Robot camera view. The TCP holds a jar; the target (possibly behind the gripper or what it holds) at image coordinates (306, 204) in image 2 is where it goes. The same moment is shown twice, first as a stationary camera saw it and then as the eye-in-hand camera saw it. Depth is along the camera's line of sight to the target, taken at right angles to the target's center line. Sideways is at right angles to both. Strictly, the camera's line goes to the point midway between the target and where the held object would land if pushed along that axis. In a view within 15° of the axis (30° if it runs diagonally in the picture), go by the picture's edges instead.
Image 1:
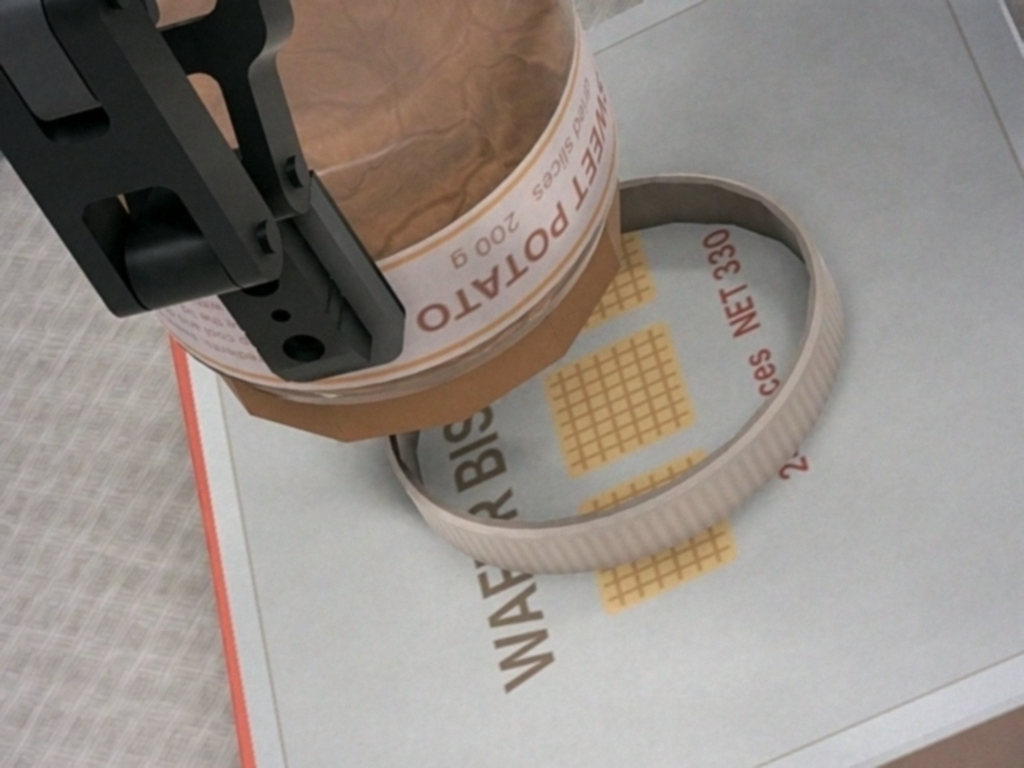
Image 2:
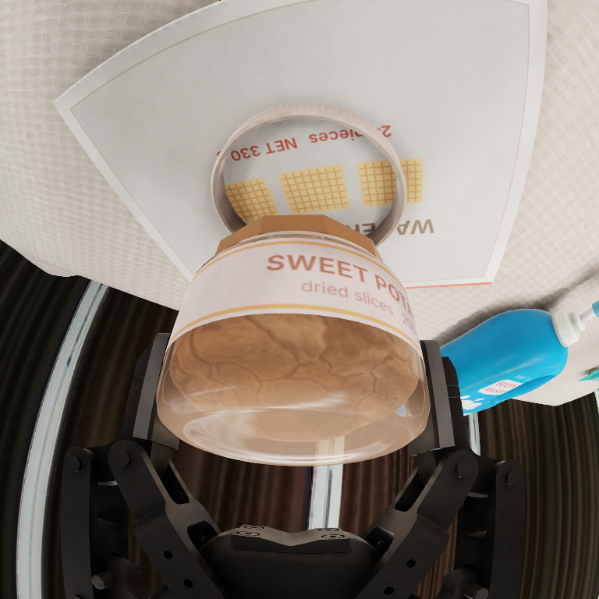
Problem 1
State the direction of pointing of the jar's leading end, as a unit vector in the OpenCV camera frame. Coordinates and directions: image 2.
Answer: [0.03, -0.75, 0.66]
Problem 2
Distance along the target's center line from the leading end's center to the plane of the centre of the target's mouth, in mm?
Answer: 28.3 mm
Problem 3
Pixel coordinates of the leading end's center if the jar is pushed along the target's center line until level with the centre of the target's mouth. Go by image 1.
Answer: (475, 373)
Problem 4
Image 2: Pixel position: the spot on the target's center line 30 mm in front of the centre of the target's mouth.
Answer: (299, 257)
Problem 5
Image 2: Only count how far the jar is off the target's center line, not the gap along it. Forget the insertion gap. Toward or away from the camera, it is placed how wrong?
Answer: Too far away from the camera
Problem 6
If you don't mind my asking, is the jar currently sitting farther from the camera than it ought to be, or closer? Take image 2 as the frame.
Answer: farther
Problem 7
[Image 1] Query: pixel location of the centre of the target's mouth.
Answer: (597, 346)
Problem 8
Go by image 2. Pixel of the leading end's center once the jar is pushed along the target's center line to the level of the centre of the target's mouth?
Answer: (303, 242)
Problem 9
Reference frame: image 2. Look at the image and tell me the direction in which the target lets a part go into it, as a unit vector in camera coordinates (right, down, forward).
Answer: [0.10, -0.83, 0.55]
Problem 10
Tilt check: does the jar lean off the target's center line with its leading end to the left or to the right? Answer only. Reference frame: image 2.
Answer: left
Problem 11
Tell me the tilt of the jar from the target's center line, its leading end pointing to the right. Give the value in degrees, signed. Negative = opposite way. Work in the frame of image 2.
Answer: -3
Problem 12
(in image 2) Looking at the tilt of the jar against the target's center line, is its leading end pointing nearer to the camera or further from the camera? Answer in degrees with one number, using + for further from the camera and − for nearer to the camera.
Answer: 8
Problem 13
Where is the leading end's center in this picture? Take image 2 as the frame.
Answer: (297, 291)
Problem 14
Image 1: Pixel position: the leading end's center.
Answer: (408, 264)
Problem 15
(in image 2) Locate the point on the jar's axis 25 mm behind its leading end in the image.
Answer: (295, 342)
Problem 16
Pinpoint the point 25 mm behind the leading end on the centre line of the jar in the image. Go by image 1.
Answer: (363, 165)
